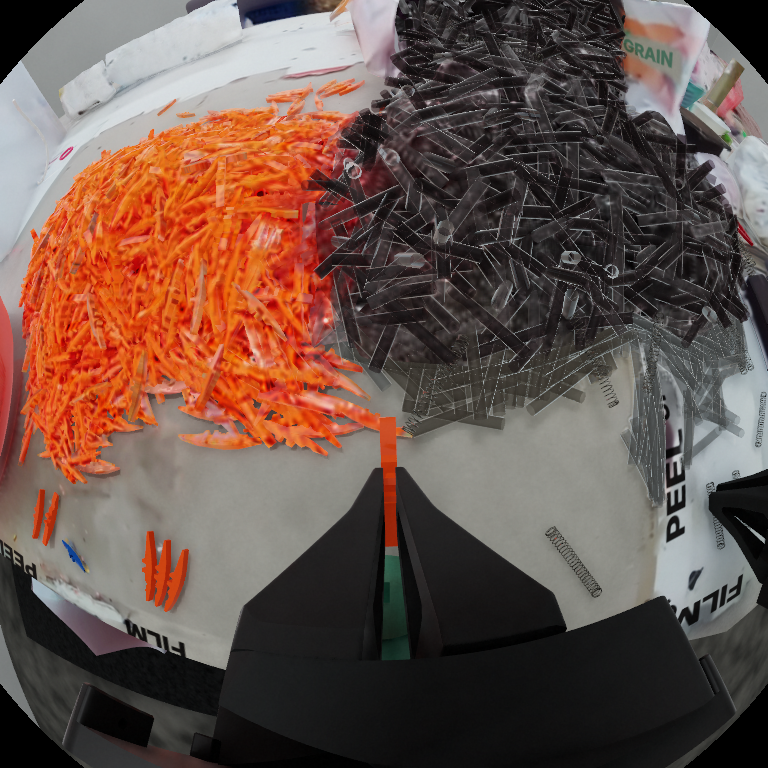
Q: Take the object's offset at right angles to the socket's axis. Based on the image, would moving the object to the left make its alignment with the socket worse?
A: No
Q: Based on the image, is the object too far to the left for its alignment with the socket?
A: No
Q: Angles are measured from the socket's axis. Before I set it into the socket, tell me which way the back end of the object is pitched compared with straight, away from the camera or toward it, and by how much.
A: Away from the camera by 8°
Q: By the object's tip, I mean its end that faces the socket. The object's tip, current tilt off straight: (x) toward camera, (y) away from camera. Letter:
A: x
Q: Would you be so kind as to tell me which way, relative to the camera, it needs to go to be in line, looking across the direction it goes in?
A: Toward the camera
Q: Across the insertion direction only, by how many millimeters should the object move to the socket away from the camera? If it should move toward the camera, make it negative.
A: -4.4 mm
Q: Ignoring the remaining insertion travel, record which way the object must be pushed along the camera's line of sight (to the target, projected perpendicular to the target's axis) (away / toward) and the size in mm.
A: Toward, 4.4 mm
